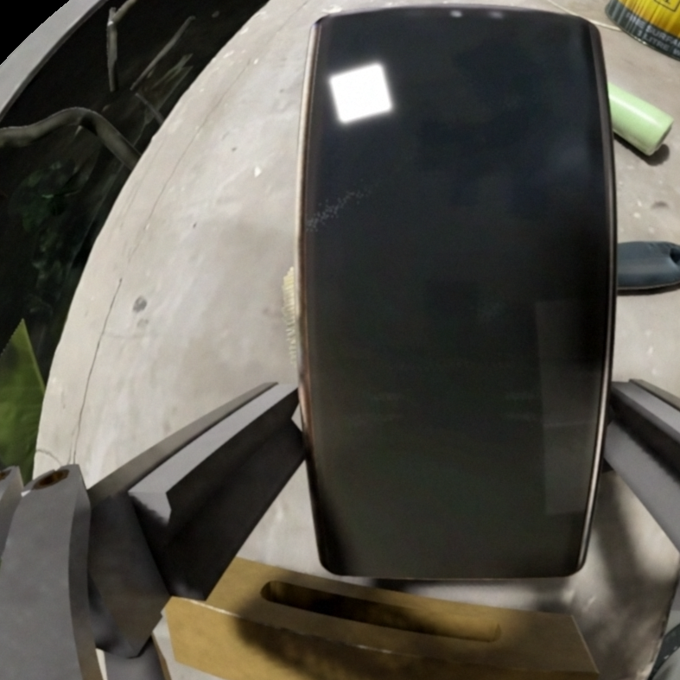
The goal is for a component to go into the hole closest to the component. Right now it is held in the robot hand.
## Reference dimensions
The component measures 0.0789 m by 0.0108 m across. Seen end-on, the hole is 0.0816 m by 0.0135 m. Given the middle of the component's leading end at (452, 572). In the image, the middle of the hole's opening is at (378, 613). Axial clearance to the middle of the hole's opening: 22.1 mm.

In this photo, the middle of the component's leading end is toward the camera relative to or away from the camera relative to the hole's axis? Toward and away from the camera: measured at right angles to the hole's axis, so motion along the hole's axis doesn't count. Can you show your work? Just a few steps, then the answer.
Leading end at (452, 572), hole at (378, 613)
Gap along the axis ≈ 22.1 mm
Pushed straight in, it lands at (440, 631)
Its miss has a component of 7.6 px toward the camera
Scale that way ≈ 1.77 px/mm
Offset = 7.6 / 1.77 = 4.3 mm
Answer: toward
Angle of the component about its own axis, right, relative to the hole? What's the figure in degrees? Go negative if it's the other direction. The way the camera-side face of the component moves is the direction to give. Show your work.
Across its leading end, its midline runs from (326, 568) to (577, 570)
Matched to the hole, that would run from (326, 566) to (578, 571)
So it's rolled about 1° right
Answer: 1
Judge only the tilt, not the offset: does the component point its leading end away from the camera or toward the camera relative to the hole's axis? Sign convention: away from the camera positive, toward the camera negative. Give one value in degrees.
7
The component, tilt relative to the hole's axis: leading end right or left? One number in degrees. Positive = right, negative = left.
9
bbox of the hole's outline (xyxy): [260, 580, 500, 641]
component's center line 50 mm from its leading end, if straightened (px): (485, 401)
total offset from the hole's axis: 20.8 mm
